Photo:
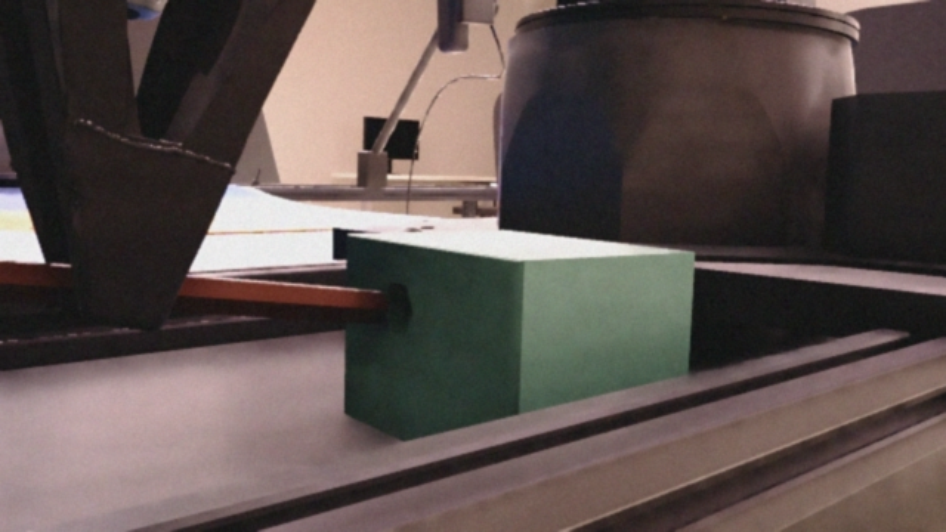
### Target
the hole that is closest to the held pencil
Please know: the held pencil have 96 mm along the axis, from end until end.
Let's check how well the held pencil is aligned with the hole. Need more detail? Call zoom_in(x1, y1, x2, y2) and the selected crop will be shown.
zoom_in(200, 200, 420, 420)
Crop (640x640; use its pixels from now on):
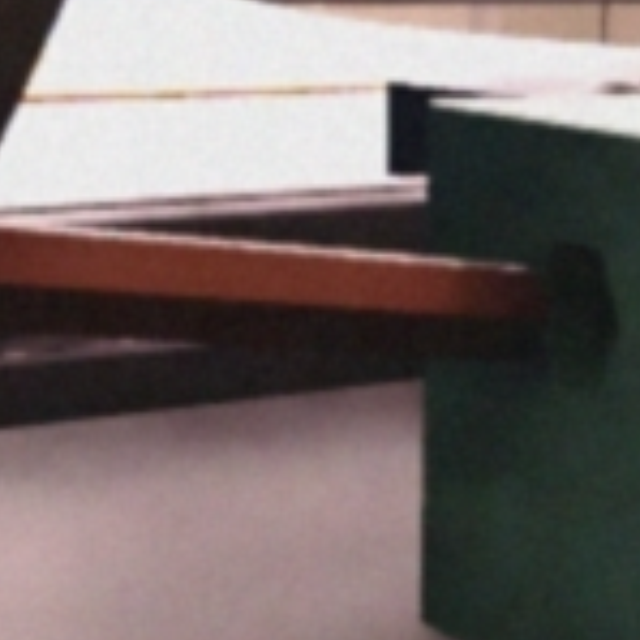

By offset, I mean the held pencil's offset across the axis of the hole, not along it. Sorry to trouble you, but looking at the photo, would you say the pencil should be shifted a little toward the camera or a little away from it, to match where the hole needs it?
toward
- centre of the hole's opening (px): (576, 316)
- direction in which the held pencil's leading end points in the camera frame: [0.79, 0.09, 0.60]
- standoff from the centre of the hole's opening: 1 mm
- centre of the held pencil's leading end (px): (523, 313)
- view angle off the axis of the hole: 57.9°
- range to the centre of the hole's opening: 17.4 cm
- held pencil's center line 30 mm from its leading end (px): (91, 282)
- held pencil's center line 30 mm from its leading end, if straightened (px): (88, 348)
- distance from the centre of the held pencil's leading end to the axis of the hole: 4 mm
